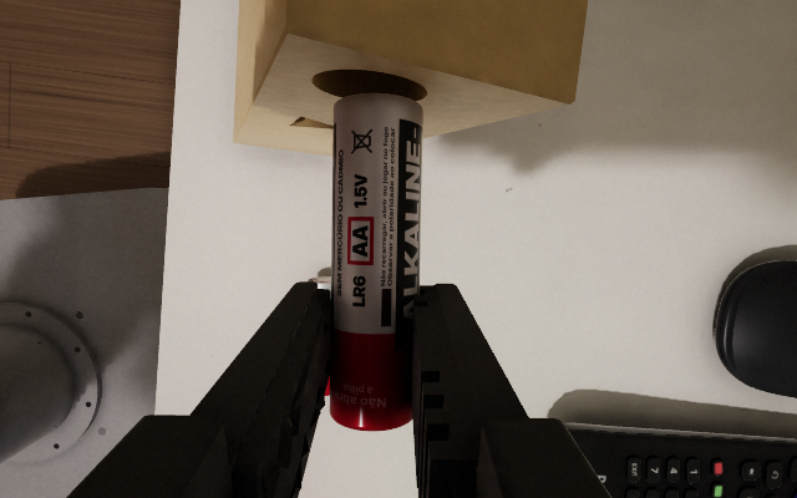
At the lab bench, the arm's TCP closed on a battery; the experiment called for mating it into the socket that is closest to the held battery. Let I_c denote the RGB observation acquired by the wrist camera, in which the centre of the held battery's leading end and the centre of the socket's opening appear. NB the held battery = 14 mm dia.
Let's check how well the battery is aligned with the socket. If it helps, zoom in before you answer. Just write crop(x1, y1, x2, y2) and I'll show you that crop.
crop(200, 30, 620, 450)
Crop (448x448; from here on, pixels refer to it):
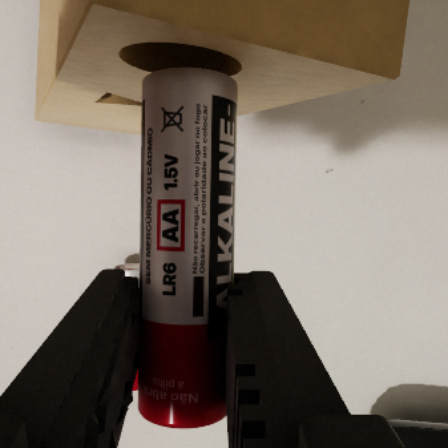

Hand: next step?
Tilt the battery's tail end 4° left and 5° farther from the camera, pivoting on its leading end. Shift the battery 1.5 mm left. Then guide it straight in.

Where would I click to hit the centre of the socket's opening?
[181, 63]

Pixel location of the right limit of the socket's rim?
[241, 69]

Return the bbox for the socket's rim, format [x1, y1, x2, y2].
[118, 42, 241, 78]

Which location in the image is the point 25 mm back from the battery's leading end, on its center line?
[187, 250]

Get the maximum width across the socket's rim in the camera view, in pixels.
124

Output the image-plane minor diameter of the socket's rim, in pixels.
34

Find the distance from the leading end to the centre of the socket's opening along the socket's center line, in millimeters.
2.4

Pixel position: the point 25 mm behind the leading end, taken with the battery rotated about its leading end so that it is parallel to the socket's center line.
[176, 248]
